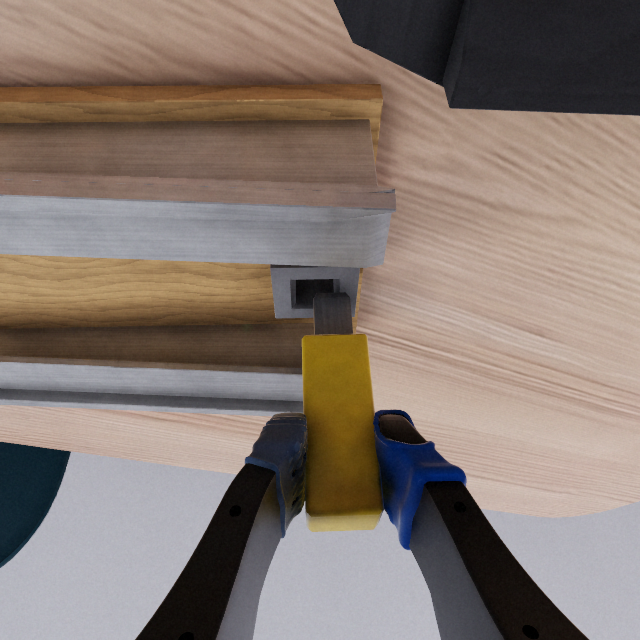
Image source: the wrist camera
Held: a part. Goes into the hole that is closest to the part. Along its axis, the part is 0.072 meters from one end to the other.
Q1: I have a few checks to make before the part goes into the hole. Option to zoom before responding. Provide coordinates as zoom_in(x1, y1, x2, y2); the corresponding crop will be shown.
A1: zoom_in(240, 230, 440, 430)
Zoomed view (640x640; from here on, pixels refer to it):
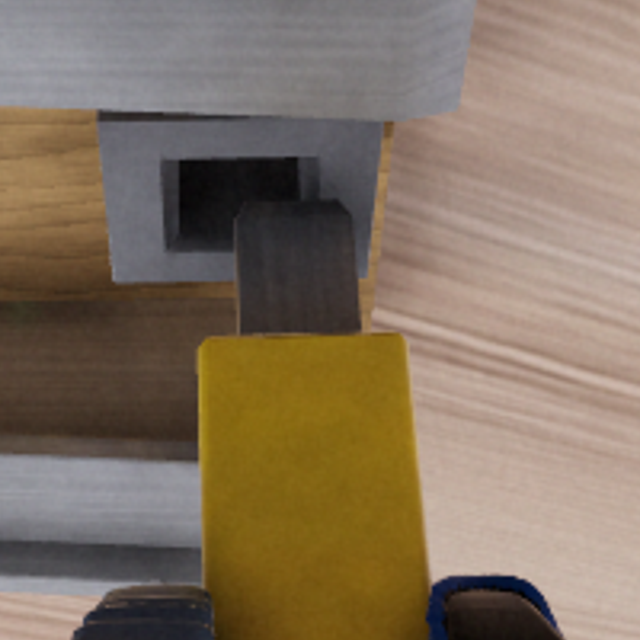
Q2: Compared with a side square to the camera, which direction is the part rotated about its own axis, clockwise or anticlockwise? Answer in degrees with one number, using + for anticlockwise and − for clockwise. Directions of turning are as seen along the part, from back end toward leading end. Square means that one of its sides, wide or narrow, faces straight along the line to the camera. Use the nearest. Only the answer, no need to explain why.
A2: -3
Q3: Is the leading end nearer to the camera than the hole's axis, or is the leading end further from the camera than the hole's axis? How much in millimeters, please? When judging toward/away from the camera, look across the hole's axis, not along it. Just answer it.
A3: Further, 3.4 mm
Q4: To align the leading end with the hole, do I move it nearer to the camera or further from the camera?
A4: Nearer
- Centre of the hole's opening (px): (240, 206)
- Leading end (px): (291, 225)
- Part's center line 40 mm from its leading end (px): (311, 580)
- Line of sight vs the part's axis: 55°
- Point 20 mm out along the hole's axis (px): (245, 371)
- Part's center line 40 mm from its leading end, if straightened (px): (308, 576)
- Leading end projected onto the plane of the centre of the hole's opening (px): (291, 223)
